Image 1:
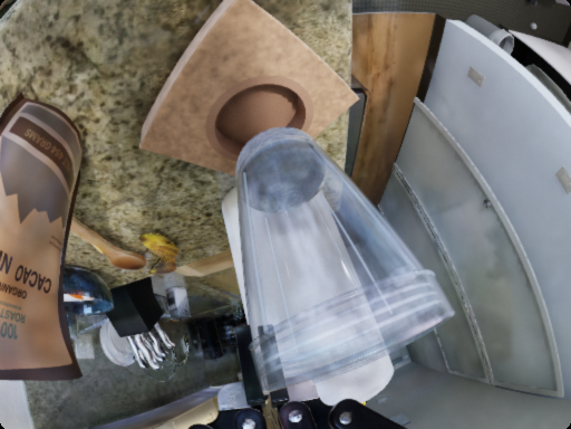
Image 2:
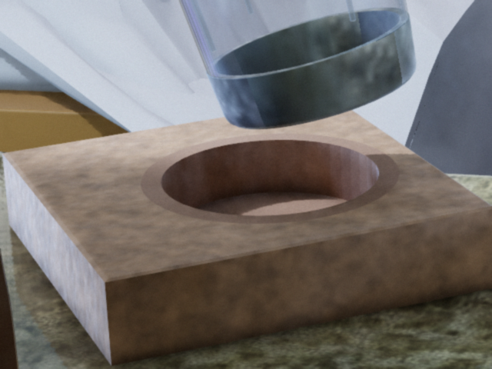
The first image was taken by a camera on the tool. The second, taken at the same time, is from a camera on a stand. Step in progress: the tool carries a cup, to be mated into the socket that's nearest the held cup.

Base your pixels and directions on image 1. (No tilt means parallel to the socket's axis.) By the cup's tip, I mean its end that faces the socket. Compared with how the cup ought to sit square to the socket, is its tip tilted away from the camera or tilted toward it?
Away from the camera
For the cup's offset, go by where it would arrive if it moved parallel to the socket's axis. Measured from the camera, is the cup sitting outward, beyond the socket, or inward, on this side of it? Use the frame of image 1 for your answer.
Outward
